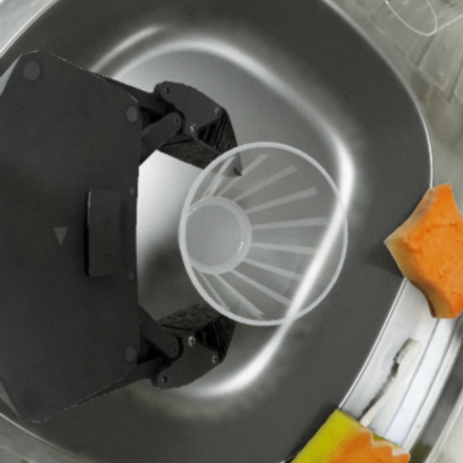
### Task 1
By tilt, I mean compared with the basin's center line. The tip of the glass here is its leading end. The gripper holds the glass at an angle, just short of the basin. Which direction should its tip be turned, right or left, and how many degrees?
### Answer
Right, 4 degrees
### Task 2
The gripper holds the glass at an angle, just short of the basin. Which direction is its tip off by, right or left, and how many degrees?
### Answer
Left, 4 degrees
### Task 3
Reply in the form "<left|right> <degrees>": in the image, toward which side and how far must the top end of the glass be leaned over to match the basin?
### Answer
left 4
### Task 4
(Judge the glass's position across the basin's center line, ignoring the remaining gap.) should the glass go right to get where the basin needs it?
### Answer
no
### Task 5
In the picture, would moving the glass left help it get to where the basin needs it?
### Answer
Yes
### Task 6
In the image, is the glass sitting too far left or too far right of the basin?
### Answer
Right
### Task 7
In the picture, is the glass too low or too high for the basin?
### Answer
It's too low in the picture.
